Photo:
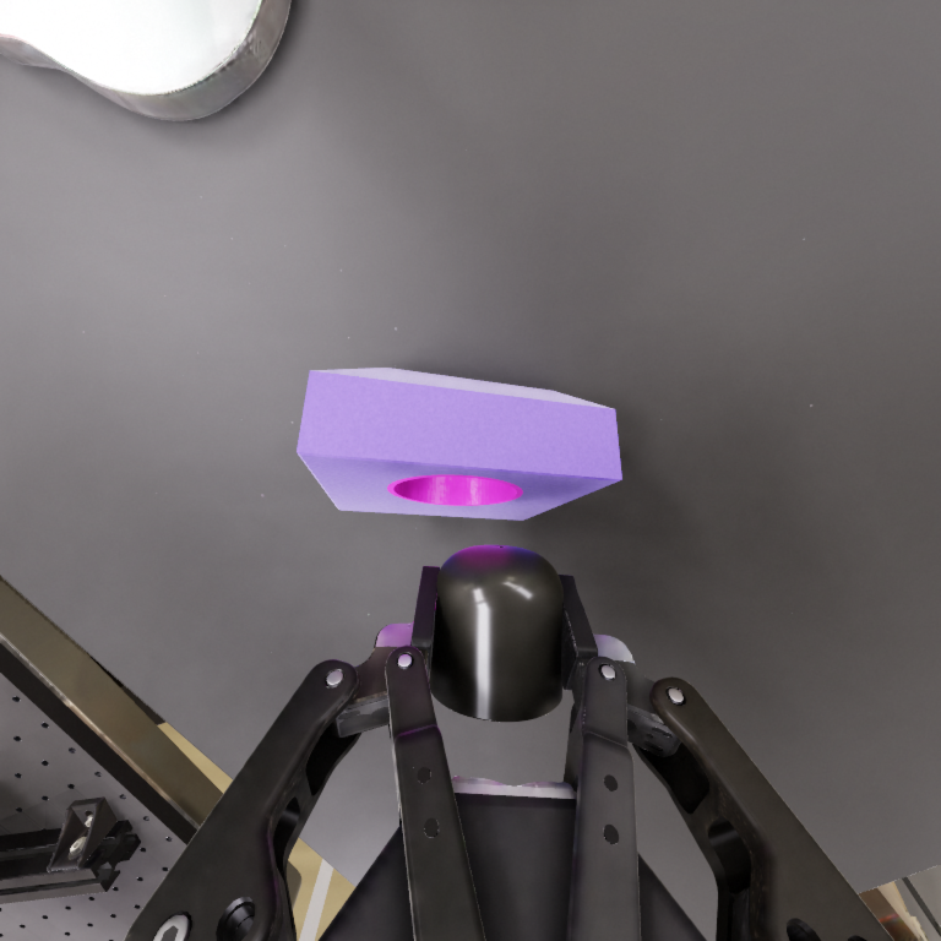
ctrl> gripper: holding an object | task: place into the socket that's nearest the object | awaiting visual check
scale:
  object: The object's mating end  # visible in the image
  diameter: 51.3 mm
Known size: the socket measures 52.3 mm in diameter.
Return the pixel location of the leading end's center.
(499, 546)
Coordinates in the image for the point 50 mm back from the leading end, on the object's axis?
(494, 675)
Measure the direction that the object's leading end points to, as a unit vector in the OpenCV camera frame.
[0.05, -0.99, 0.09]
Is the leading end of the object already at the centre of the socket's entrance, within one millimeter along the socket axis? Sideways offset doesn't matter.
no
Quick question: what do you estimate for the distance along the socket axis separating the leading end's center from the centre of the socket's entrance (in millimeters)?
22 mm
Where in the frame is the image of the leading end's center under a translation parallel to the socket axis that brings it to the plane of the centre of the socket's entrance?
(499, 492)
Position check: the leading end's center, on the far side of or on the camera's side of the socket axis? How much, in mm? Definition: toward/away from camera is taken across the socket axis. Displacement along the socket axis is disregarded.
Unclear from this view: somewhere between 8 mm to the camera's side and 3 mm to the far side. A closer look or another angle would help.
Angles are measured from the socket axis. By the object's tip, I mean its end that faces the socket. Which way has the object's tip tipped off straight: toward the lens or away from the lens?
Toward the lens, by 11°.
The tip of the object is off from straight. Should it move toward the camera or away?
away
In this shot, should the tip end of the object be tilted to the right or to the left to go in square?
It should be tilted to the left.
